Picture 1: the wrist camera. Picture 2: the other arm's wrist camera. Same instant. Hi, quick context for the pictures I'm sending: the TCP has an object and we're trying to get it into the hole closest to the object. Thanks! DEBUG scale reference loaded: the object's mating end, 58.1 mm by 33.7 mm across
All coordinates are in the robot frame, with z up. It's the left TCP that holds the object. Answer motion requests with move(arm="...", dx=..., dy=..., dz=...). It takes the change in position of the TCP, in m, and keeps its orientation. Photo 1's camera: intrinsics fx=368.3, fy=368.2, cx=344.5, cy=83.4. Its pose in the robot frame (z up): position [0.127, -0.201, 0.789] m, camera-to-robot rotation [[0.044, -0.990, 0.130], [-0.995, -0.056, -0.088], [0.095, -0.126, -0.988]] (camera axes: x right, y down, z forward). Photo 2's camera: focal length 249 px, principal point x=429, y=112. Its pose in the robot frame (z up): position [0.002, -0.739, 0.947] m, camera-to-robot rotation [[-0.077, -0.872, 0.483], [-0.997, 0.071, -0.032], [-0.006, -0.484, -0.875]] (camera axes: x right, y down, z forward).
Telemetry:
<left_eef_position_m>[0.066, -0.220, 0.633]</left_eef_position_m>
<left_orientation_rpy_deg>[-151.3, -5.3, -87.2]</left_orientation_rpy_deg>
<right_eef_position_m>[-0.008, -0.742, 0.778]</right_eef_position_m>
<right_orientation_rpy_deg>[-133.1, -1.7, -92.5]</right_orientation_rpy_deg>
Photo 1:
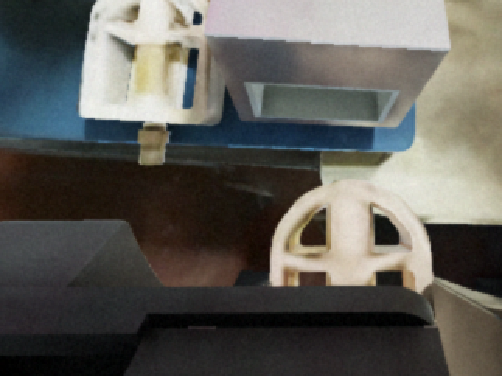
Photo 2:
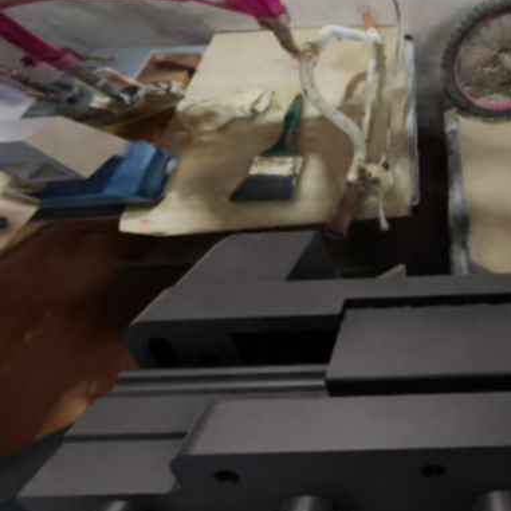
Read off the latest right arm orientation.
[-133.1, -1.7, -92.5]

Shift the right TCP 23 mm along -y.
move(arm="right", dx=0.000, dy=-0.023, dz=0.000)
